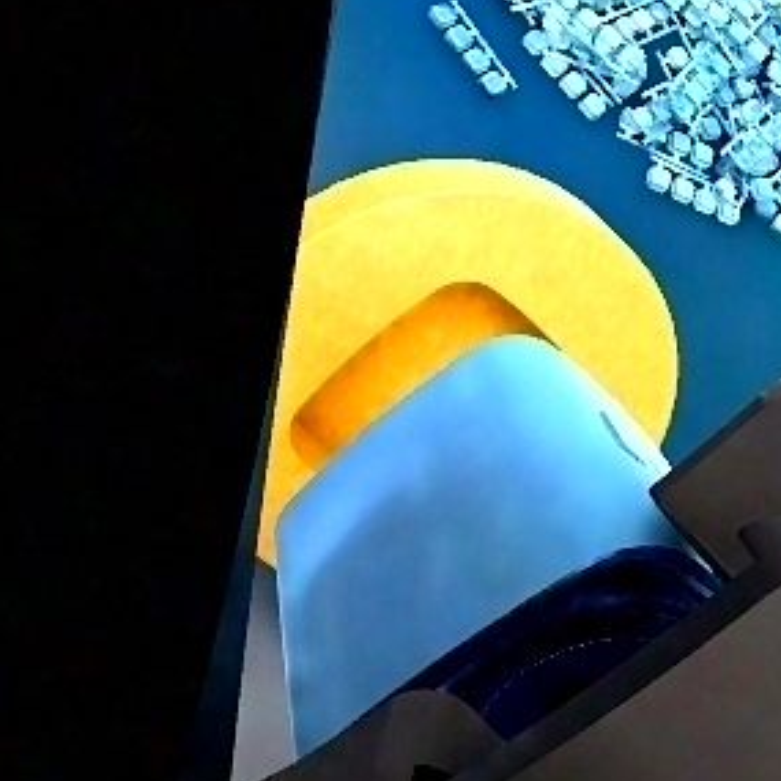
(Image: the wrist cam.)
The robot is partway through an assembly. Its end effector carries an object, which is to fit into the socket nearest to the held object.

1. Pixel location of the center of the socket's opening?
(449, 426)
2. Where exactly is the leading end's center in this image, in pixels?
(487, 521)
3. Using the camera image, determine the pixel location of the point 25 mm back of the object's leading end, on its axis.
(518, 600)
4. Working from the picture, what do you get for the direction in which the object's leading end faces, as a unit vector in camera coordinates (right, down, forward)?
[-0.17, -0.39, 0.90]
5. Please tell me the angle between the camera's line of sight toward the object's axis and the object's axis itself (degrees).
40.9
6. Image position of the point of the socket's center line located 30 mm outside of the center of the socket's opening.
(475, 489)
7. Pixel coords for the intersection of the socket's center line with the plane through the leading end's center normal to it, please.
(522, 600)
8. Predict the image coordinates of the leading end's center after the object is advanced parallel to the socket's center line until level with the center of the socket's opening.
(417, 352)
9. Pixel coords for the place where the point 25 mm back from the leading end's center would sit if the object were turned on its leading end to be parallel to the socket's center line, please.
(521, 602)
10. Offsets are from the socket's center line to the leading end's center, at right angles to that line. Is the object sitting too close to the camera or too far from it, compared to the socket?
Too close
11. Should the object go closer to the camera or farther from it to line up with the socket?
Farther
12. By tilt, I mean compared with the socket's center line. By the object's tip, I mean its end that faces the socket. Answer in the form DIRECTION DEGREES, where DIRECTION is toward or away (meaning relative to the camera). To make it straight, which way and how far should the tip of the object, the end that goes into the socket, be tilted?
toward 2.3
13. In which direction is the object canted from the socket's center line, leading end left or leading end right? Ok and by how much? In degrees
0.9° right
